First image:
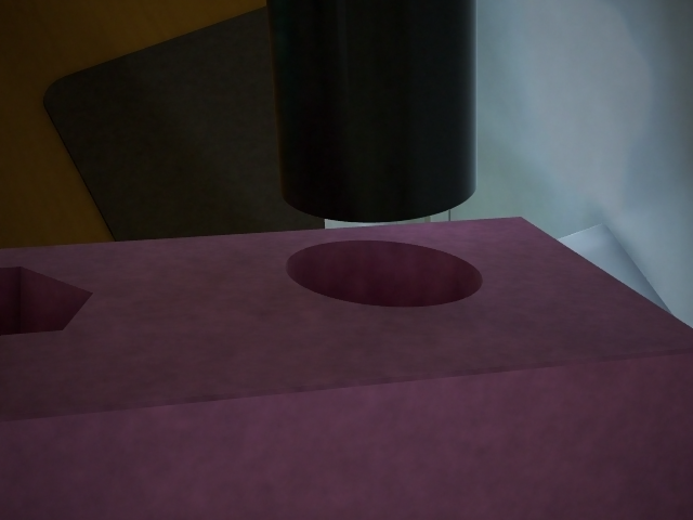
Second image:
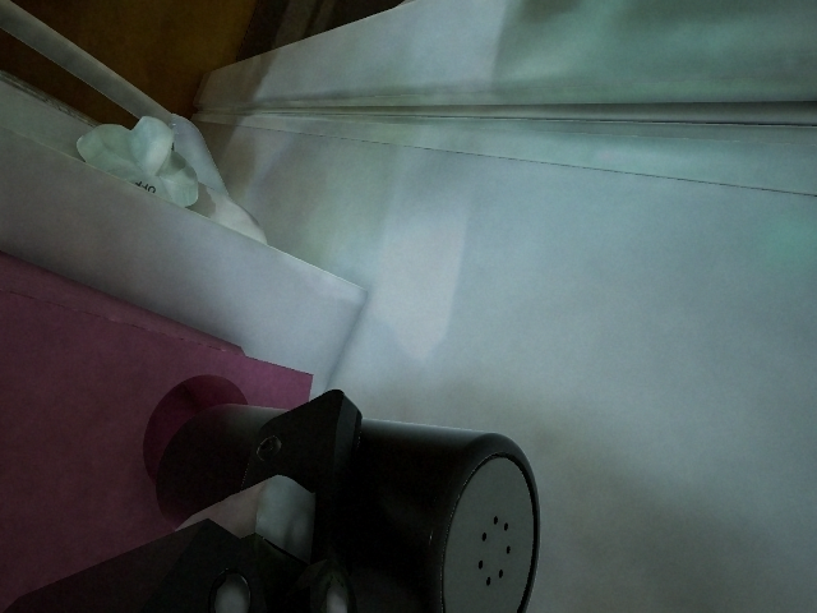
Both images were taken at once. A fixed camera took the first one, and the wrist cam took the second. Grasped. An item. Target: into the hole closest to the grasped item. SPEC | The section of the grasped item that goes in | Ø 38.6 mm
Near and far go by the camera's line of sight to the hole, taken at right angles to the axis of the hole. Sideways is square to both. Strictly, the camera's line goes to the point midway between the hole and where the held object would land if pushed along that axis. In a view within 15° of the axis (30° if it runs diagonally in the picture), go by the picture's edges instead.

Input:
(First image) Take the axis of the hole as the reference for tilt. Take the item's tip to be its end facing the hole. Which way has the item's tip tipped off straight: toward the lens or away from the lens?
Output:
Away from the lens, by 4°.
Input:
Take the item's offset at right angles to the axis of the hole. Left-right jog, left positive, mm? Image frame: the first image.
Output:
-2.3 mm
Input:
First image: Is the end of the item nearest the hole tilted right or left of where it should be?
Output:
right
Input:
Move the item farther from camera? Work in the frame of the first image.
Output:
Yes
